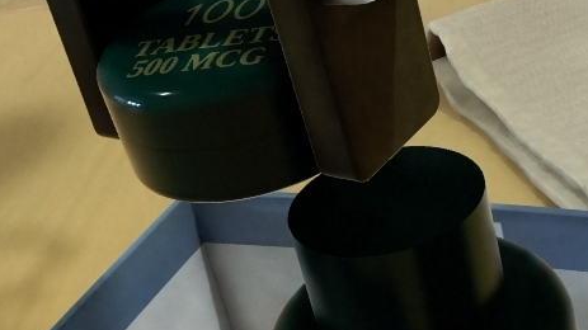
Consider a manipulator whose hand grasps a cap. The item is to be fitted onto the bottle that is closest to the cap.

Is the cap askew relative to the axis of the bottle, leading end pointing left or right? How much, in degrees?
Right, 1°

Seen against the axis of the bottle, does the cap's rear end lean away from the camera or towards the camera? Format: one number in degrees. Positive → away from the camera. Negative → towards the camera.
-1
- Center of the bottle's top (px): [385, 198]
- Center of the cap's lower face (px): [259, 129]
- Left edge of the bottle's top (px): [286, 224]
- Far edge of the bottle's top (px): [369, 151]
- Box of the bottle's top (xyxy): [287, 145, 485, 257]
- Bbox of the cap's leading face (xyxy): [134, 62, 388, 205]
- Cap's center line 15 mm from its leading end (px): [230, 41]
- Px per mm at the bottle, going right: 6.5
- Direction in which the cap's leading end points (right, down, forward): [0.27, 0.81, 0.52]

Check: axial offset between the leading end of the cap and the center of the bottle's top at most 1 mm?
No
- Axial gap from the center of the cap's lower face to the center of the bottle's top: 16.4 mm
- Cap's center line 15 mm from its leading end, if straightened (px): [233, 40]
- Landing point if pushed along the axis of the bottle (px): [286, 220]
